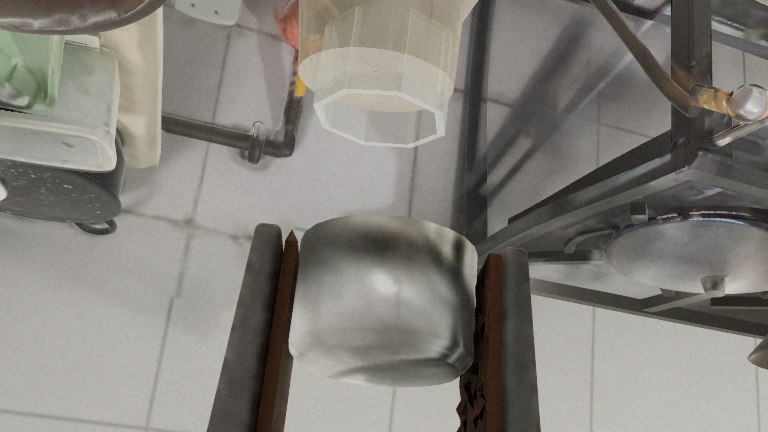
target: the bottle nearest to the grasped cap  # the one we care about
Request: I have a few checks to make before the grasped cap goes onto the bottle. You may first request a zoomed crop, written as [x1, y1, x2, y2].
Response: [190, 32, 590, 432]
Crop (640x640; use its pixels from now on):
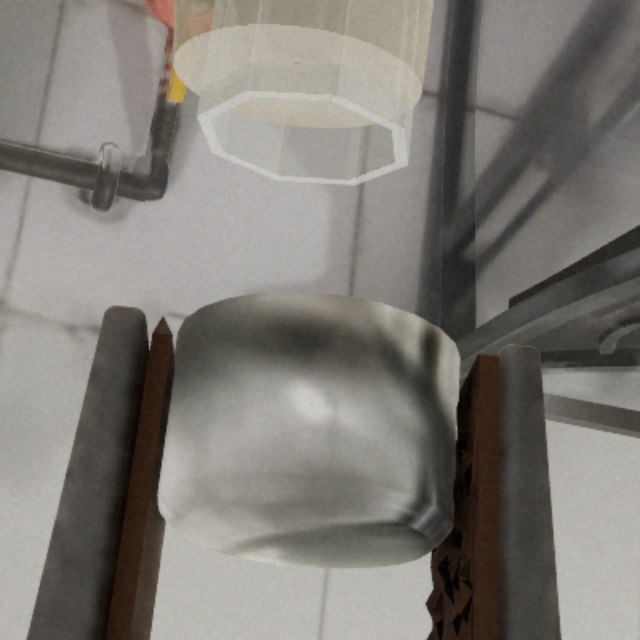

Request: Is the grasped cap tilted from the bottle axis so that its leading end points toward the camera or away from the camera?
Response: away

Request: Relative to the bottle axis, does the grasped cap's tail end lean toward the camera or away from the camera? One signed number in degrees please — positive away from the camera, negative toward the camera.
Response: -7
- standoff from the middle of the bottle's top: 24 mm
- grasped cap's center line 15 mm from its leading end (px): (305, 489)
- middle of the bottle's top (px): (305, 142)
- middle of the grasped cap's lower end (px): (318, 352)
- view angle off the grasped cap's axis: 68°

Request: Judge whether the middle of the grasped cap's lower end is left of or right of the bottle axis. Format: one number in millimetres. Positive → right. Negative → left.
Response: 4

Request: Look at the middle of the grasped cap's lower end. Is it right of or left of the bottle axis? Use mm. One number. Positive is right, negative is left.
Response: 4
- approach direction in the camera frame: [0.11, -0.94, 0.31]
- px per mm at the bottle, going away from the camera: 3.8
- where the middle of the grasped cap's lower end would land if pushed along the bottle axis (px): (341, 146)
